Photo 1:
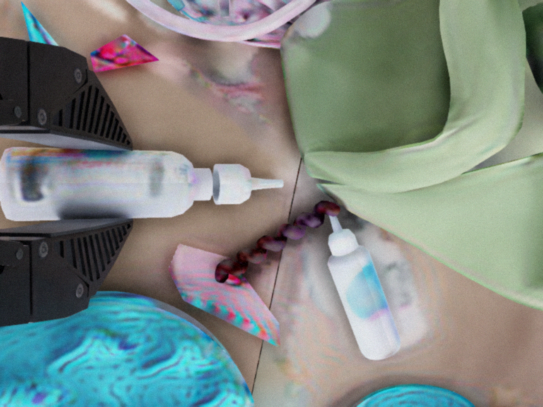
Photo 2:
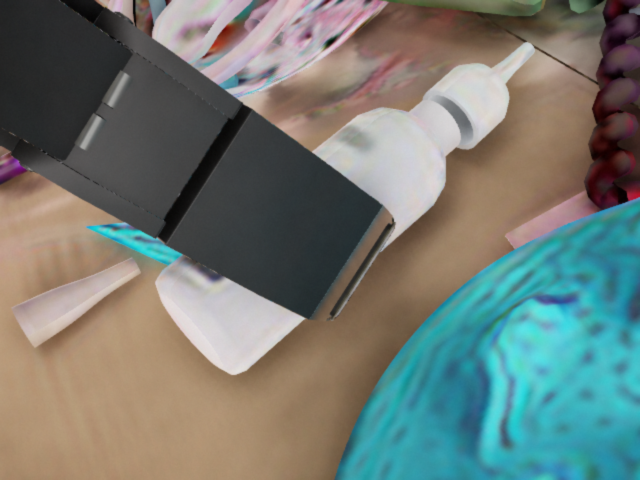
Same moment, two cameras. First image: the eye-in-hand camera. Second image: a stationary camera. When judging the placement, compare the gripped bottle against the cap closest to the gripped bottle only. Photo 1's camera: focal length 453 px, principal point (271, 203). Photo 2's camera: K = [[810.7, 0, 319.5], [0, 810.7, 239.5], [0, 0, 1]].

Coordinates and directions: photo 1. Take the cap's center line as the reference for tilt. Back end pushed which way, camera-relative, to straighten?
Away from the camera.

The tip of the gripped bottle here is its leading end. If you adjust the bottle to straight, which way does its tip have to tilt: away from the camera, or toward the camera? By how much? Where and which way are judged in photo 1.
Toward the camera, 2 degrees

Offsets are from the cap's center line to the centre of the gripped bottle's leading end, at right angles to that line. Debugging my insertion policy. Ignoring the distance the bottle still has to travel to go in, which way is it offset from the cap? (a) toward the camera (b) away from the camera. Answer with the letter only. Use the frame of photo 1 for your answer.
a
